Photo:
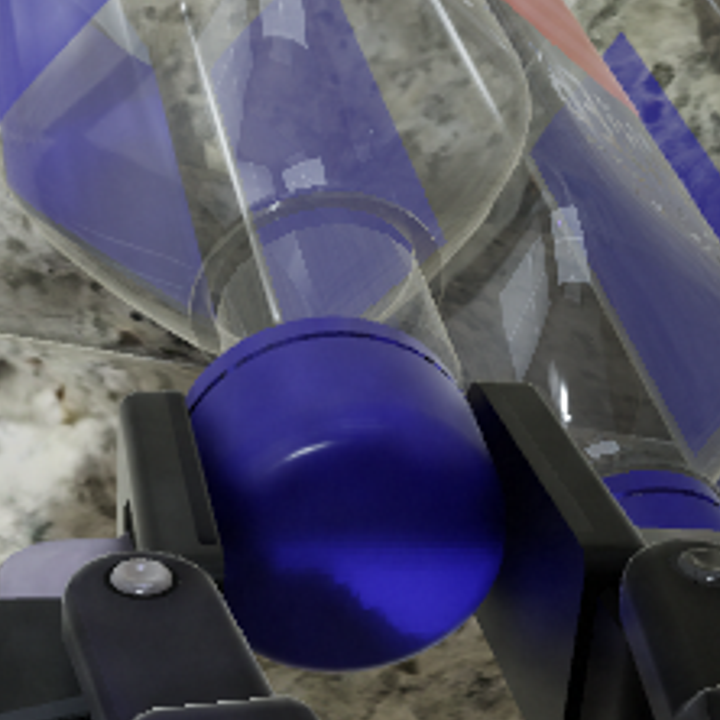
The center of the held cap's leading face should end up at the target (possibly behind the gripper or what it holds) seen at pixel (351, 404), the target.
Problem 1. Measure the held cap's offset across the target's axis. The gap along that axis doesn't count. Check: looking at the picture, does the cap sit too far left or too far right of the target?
Too far left
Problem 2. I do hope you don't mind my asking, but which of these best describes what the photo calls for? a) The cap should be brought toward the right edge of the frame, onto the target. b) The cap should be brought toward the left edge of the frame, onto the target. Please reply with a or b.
a
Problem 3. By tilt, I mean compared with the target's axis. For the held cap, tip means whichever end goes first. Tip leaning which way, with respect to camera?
Away from the camera.
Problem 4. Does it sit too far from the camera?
No.
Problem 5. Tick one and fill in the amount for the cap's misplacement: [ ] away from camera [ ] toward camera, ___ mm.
Toward camera, 12.2 mm
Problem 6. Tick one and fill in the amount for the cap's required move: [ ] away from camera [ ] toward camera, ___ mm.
Away from camera, 12.2 mm
